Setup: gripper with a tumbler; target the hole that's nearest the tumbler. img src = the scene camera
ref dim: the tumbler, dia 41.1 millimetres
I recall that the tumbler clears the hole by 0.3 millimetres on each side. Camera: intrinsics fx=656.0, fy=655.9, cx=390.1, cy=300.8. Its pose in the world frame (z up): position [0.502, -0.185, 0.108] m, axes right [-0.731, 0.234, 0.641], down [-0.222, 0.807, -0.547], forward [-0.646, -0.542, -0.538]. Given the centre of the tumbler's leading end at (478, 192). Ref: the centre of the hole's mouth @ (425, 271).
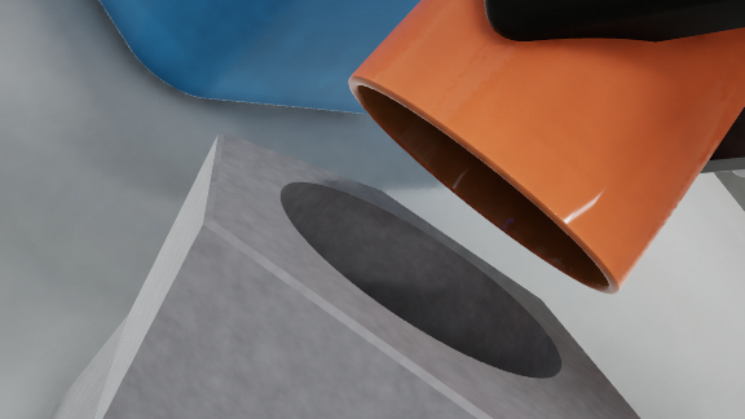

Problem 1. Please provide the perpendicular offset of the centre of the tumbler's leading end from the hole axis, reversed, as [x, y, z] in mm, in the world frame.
[0.1, 0.1, 0.0]
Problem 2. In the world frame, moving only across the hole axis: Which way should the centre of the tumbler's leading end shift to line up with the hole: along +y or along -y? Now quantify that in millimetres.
0.1 mm +y
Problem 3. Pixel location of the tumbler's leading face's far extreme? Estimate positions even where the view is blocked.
(466, 204)
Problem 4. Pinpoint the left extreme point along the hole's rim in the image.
(291, 182)
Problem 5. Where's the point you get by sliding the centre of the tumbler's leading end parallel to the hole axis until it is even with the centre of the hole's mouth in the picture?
(425, 271)
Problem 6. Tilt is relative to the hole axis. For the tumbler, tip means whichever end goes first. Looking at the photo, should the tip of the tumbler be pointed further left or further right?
It should be pointed further right.
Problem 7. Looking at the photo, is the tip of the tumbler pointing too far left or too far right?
It's pointing too far left.
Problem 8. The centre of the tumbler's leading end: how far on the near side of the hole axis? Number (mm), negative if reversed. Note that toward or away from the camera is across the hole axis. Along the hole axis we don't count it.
-0.1
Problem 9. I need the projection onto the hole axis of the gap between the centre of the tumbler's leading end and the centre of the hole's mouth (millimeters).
12.1
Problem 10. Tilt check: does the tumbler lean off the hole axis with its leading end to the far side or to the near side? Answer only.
Near side
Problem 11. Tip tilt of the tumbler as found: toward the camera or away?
As found, the tip is tilted 13° toward the camera.
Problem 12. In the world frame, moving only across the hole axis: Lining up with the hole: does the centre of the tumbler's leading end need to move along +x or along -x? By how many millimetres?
0.1 mm +x
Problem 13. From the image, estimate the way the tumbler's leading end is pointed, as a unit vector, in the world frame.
[0.22, 0.44, -0.87]
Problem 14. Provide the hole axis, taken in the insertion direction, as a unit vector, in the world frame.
[0.00, 0.35, -0.94]
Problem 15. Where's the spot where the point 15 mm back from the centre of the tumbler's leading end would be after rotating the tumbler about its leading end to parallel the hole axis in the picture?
(550, 83)
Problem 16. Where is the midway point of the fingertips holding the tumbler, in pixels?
(513, 46)
